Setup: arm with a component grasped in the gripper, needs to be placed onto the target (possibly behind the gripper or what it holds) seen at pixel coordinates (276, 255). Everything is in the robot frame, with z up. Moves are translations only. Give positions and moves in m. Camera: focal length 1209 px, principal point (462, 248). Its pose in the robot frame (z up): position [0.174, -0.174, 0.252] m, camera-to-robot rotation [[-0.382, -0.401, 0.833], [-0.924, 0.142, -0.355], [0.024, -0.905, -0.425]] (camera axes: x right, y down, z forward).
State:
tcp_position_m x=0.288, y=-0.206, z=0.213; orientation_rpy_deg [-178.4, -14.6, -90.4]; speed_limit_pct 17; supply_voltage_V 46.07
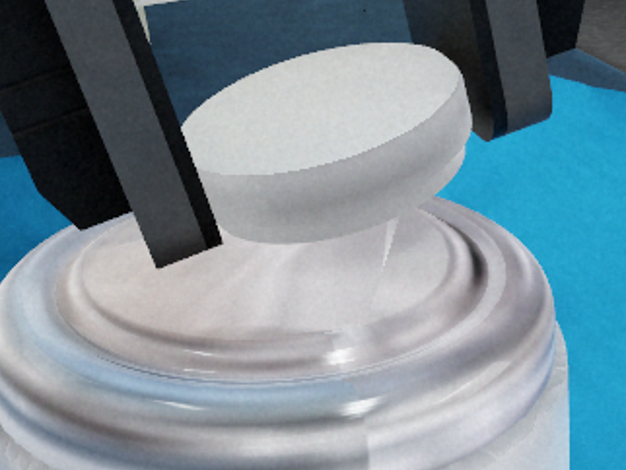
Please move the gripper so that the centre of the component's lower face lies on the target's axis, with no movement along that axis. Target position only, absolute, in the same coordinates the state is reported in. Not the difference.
x=0.280, y=-0.197, z=0.213
